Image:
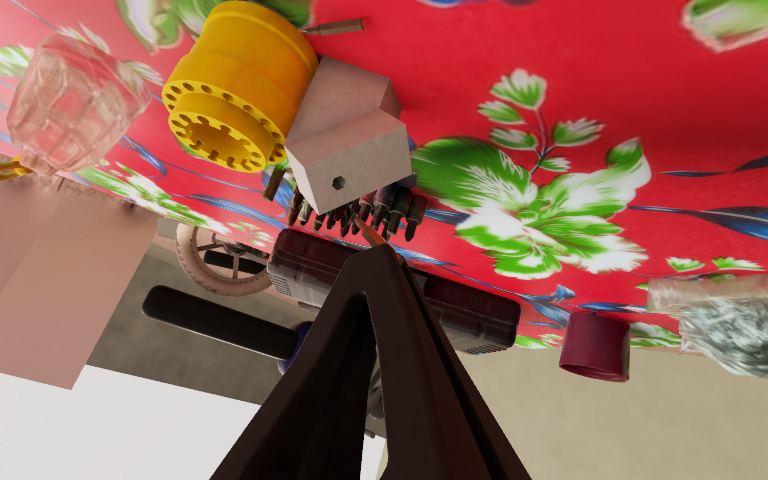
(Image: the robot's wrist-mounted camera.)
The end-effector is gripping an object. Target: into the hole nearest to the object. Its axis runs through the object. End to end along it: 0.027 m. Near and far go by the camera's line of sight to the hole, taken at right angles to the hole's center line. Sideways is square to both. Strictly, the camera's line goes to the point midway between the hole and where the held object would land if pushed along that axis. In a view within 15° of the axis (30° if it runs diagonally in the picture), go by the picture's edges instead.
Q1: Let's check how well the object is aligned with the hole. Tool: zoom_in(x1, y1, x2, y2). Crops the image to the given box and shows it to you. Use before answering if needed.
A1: zoom_in(290, 140, 400, 250)
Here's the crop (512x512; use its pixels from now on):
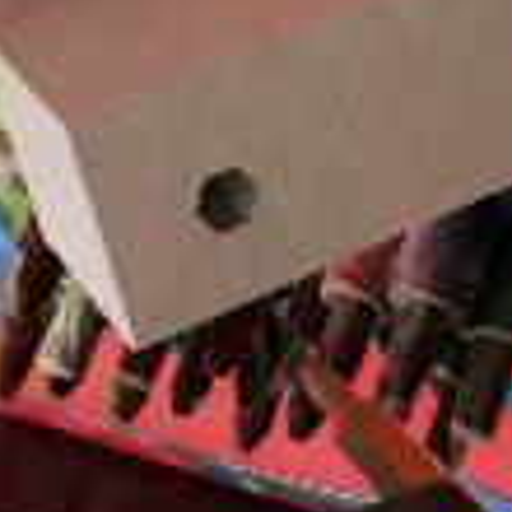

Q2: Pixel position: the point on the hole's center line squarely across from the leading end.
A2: x=363, y=338

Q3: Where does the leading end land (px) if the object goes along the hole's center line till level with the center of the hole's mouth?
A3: x=175, y=224

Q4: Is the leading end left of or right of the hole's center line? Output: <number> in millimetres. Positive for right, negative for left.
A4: -4.2

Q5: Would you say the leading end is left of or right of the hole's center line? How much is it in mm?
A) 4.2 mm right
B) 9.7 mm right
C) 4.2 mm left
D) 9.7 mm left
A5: C

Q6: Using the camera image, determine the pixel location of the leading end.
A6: x=306, y=366

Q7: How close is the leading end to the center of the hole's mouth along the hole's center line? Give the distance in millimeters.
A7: 23.6 mm

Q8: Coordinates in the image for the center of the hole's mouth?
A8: x=227, y=200

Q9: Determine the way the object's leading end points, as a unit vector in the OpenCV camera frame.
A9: [-0.48, -0.50, 0.72]
